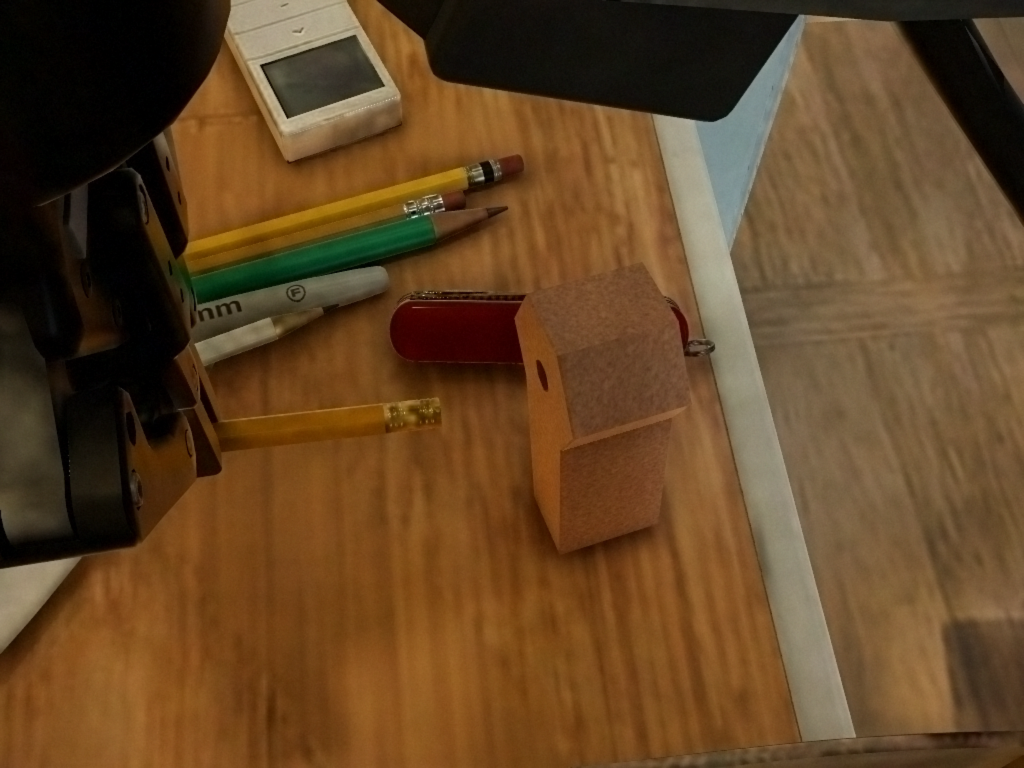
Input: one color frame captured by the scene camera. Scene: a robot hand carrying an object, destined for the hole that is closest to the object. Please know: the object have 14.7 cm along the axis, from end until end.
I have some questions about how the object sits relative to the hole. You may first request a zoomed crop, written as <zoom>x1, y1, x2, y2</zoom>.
<zoom>310, 260, 630, 580</zoom>
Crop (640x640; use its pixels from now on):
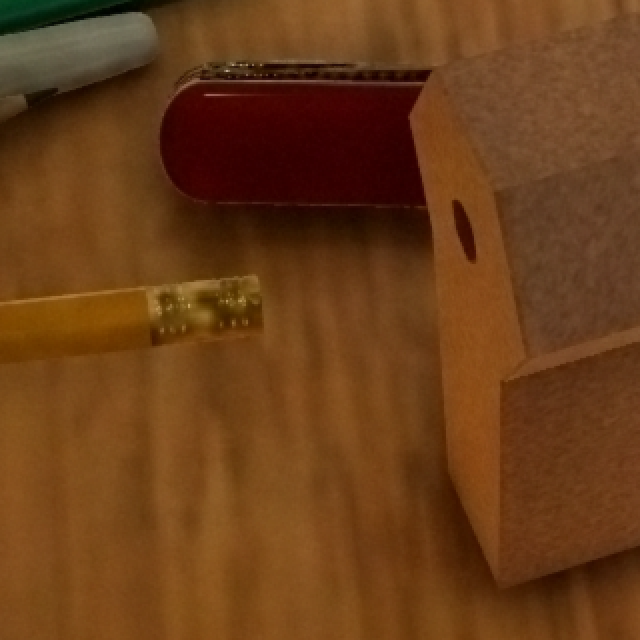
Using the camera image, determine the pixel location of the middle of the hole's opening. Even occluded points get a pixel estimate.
(464, 231)
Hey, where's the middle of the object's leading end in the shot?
(259, 304)
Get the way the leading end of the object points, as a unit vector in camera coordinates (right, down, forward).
[0.99, -0.11, 0.13]
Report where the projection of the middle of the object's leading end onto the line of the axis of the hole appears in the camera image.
(260, 290)
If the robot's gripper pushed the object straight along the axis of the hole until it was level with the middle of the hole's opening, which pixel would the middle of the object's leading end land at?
(461, 246)
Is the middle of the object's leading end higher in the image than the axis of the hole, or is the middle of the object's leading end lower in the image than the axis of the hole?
Lower
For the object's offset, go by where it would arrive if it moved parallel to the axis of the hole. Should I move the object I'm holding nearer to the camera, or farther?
I should move it nearer.
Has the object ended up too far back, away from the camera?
Yes
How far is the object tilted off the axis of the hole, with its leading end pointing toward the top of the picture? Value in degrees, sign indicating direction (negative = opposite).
-10
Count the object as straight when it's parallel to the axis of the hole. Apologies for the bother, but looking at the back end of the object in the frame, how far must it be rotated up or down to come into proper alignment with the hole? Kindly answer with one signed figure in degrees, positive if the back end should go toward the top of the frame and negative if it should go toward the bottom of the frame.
-10°
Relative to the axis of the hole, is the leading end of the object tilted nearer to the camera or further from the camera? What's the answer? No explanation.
Nearer
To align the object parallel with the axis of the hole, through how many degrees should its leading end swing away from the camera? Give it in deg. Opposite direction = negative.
3
